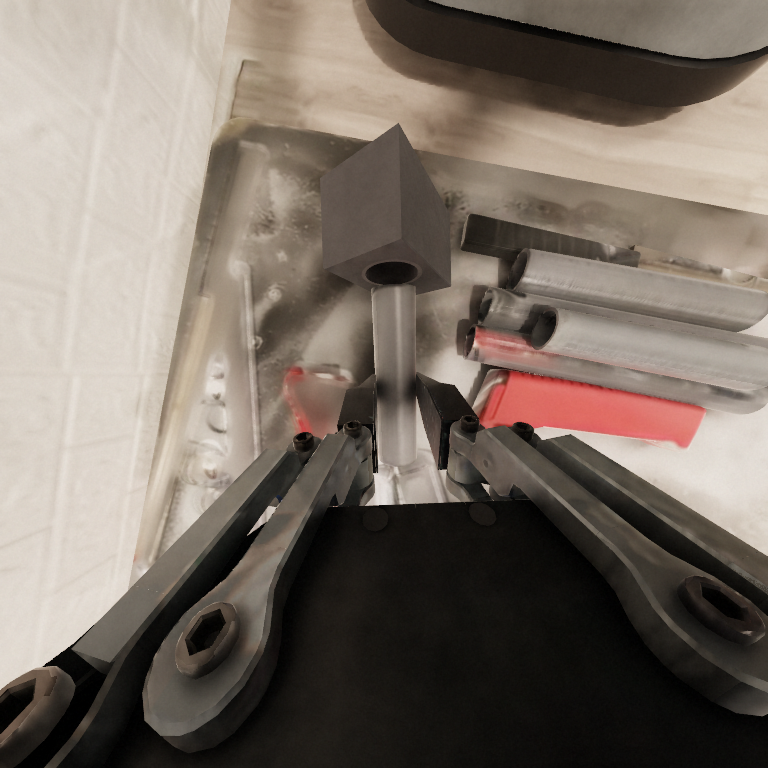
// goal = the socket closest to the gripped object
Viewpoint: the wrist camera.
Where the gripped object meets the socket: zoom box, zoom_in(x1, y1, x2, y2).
zoom_in(260, 210, 530, 480)
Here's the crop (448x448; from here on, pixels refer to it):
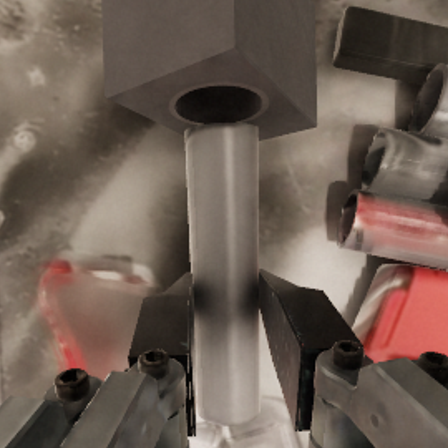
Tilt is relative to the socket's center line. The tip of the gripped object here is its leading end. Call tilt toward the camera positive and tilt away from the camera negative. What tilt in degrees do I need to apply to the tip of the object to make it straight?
-11°
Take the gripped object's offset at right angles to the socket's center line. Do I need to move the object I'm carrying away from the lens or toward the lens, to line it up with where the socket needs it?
I need to move it toward the lens.
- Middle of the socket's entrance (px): (218, 107)
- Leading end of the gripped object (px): (221, 130)
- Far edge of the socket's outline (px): (219, 124)
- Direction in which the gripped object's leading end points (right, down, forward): [-0.04, -0.98, -0.21]
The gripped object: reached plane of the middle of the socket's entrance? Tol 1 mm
No
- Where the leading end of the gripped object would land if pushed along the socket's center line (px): (220, 109)
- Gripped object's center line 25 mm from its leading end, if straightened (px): (223, 214)
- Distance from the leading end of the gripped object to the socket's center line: 1.9 mm
